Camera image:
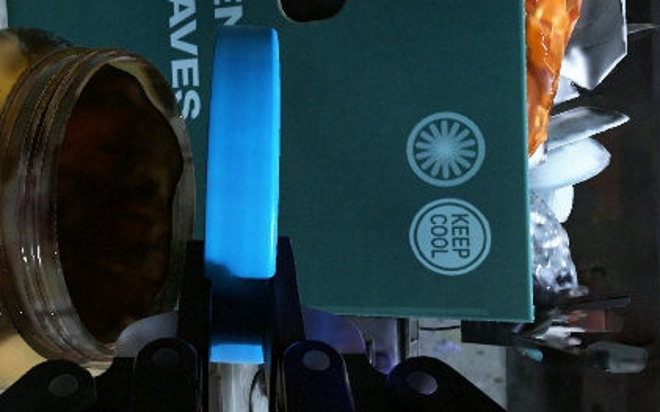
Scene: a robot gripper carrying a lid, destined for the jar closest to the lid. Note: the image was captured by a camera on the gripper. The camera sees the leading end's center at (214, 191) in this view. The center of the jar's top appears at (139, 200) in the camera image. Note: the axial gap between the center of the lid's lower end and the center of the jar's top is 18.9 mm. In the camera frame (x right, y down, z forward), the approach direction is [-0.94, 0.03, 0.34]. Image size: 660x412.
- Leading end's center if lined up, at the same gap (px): (200, 199)
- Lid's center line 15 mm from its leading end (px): (266, 193)
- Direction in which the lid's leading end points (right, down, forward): [-1.00, -0.03, 0.03]
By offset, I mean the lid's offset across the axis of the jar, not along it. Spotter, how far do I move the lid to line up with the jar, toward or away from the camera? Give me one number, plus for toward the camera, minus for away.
+10.6 mm
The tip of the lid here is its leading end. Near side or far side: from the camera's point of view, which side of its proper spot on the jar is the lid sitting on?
Far side
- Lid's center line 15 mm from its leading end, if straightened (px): (264, 190)
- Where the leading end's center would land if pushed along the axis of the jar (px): (155, 193)
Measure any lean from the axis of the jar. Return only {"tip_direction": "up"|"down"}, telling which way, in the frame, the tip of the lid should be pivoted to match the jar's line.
{"tip_direction": "down"}
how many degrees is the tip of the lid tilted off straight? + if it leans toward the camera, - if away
+18°
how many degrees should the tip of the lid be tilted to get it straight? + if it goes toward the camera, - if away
-18°
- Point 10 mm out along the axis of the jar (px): (171, 200)
